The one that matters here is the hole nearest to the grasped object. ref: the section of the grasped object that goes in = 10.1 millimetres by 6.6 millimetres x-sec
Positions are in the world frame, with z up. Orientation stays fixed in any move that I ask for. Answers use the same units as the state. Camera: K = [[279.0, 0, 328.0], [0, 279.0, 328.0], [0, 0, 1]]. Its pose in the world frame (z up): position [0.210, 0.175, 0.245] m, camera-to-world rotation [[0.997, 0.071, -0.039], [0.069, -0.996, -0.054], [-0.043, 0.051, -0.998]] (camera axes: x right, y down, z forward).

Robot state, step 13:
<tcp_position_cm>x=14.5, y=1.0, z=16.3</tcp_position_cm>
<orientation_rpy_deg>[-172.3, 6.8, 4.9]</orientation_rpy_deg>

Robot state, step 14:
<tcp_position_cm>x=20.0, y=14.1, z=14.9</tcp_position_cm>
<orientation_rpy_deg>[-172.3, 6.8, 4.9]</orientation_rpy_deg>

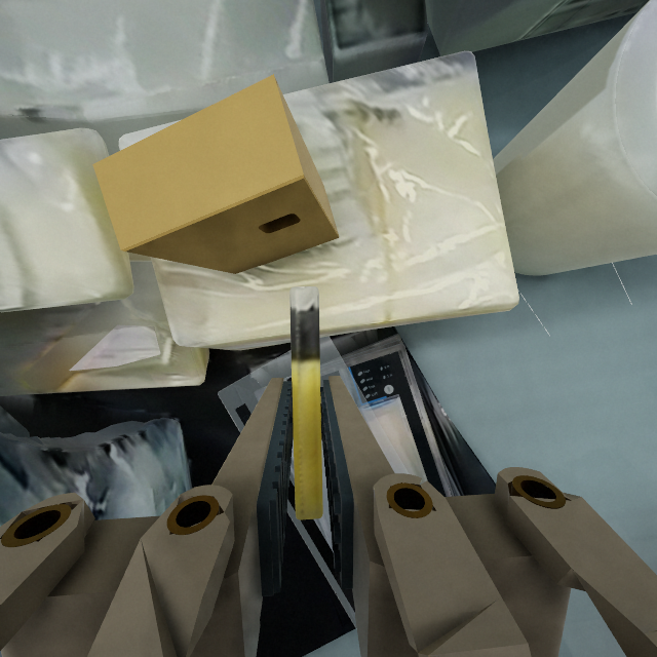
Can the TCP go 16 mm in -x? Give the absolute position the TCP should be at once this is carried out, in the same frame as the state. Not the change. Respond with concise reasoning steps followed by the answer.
Now at x=20.0, y=14.1, z=14.9
Move by x=-1.6, y=0.0, z=0.0
x: 20.0 - 1.6 = 18.4
y: 14.1 + 0.0 = 14.1
z: 14.9 + 0.0 = 14.9
Final answer: x=18.4, y=14.1, z=14.9
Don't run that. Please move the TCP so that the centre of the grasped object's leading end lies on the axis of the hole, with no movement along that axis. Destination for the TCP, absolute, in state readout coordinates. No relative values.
x=19.9, y=14.0, z=15.2
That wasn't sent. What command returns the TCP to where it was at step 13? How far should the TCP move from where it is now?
x=-5.5, y=-13.1, z=1.4
